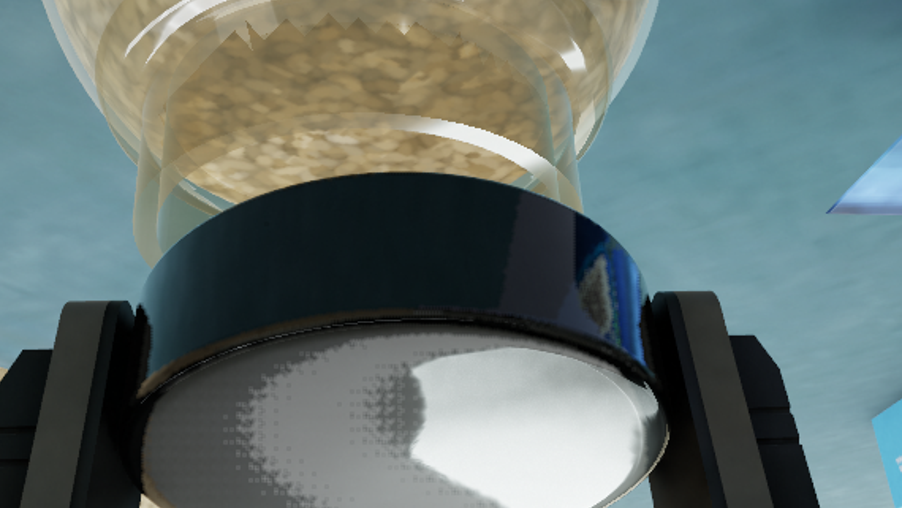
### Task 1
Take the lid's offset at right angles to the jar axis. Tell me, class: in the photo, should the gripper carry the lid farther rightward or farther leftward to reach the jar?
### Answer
It should carry it farther leftward.
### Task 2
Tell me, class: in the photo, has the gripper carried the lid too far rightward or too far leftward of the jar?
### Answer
It has carried it too far rightward.
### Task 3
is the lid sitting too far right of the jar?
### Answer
yes
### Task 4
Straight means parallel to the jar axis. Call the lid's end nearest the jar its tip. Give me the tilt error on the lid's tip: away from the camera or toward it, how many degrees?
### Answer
Away from the camera, 9°
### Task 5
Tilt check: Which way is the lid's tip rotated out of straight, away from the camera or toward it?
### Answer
The tip is rotated 9° away from the camera.
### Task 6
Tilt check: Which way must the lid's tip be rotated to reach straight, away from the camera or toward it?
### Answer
The tip must be rotated 9° toward the camera.
